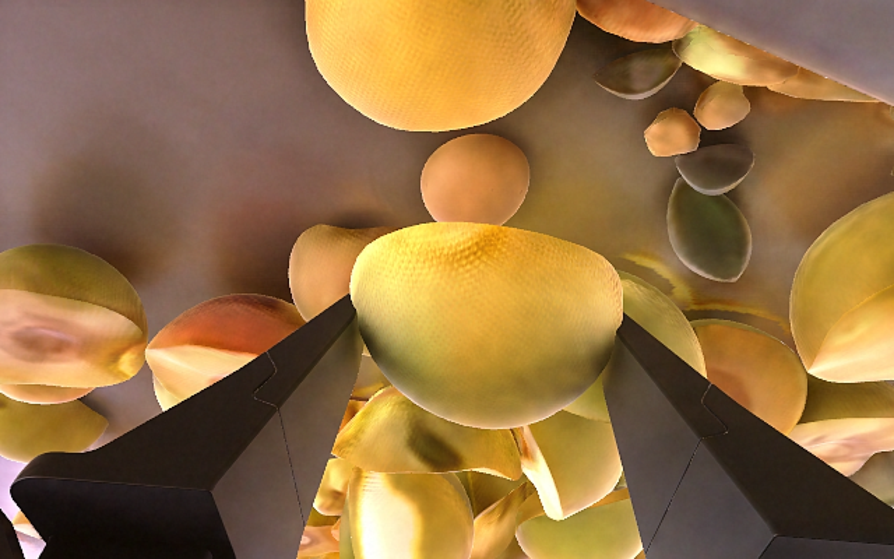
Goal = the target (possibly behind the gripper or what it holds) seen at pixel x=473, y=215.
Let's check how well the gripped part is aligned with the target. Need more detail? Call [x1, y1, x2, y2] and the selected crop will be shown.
[300, 130, 720, 550]
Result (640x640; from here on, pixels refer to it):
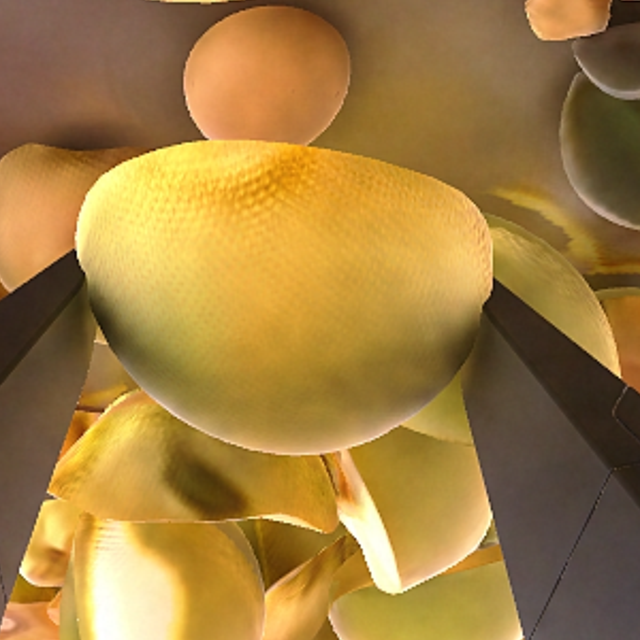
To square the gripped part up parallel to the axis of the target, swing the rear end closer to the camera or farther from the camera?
closer
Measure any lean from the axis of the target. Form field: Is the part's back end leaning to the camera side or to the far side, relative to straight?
The back end leans 4° to the far side.
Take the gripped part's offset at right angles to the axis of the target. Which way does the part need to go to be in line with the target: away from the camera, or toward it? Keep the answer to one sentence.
It needs to go away from the camera.
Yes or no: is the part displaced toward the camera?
Yes
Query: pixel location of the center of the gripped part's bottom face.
(279, 250)
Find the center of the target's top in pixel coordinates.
(264, 130)
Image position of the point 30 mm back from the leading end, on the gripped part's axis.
(272, 430)
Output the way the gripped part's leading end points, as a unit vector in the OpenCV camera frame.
[0.07, -0.83, 0.55]
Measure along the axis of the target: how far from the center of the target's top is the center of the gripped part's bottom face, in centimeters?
2.8 cm
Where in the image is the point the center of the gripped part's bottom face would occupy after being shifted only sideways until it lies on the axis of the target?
(258, 259)
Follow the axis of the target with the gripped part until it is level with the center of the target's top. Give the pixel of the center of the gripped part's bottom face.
(282, 120)
